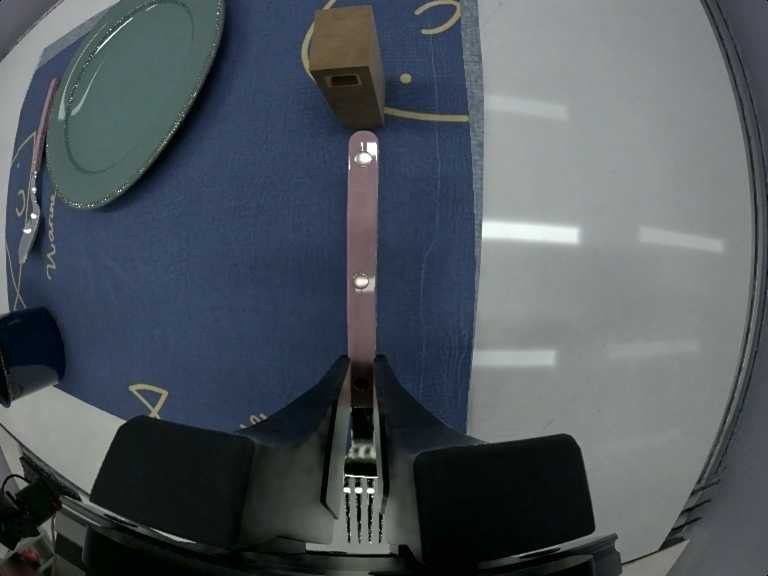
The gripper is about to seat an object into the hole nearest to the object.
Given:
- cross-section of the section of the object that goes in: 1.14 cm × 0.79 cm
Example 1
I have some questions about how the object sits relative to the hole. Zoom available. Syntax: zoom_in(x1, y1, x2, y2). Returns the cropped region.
zoom_in(280, 50, 480, 250)
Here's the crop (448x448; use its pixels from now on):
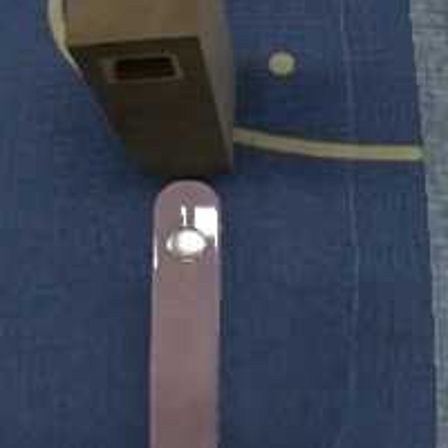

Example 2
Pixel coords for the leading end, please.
(188, 184)

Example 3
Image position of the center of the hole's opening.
(141, 68)

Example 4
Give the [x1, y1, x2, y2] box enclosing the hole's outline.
[103, 55, 177, 81]

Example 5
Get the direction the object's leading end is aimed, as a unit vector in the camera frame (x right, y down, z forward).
[0.02, -0.97, -0.23]

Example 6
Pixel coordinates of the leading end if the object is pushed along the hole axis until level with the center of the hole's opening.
(193, 62)

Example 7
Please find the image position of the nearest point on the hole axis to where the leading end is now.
(134, 189)

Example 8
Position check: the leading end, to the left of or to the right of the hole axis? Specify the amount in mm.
Right, 9 mm

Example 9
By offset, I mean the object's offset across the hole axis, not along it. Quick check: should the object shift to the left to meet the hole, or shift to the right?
It should shift to the left.

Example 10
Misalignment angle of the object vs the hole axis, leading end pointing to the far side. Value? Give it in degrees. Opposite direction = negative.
-7

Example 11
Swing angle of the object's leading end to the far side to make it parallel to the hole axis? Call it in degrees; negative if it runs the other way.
7

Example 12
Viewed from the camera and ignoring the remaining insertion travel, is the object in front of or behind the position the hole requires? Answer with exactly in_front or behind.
in_front

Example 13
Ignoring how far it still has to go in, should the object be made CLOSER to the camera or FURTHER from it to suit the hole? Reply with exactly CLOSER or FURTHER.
FURTHER

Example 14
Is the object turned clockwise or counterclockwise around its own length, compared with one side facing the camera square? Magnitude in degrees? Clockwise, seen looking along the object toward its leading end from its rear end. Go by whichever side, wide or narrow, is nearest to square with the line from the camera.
Counterclockwise, 3°

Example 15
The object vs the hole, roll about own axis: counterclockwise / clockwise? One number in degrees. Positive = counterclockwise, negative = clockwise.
-5
